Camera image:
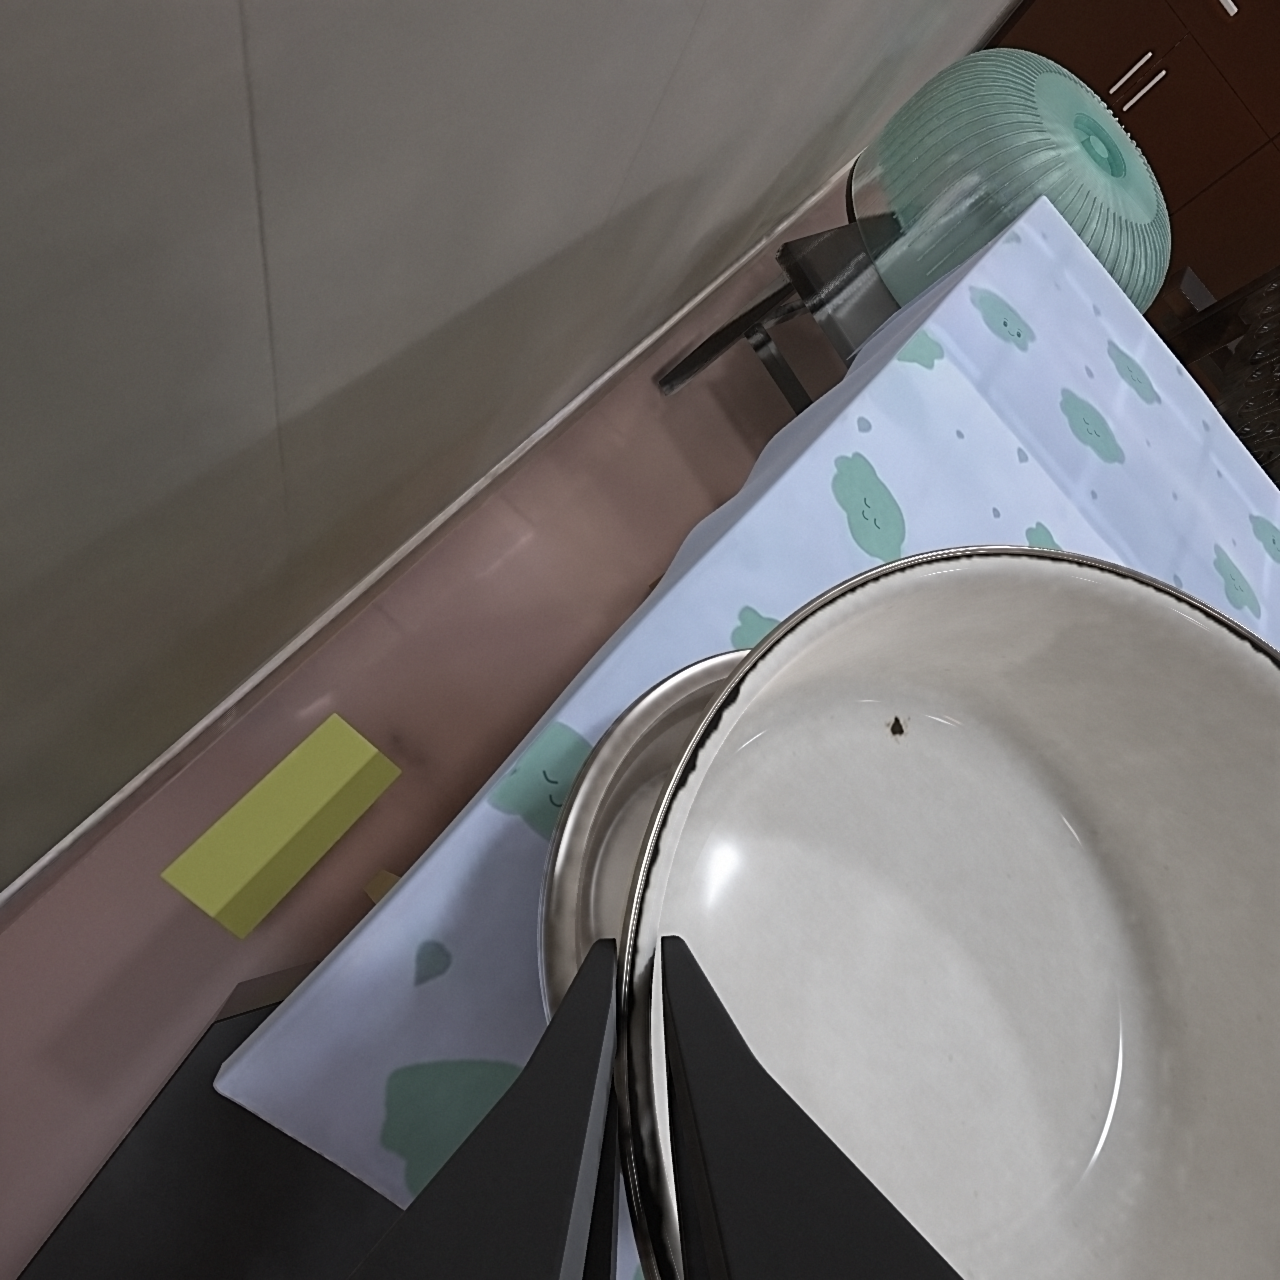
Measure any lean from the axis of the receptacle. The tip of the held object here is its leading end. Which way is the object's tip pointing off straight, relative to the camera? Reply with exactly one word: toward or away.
away

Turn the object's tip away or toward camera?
toward

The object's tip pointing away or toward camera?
away

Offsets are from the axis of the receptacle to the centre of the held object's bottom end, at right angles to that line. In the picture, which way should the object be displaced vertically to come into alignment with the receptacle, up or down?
Up

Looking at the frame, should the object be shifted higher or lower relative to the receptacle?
Higher

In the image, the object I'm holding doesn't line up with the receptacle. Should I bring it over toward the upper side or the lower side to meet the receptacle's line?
upper

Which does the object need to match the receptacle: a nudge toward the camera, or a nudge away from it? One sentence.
It needs a nudge away from the camera.

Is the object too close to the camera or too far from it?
Too close
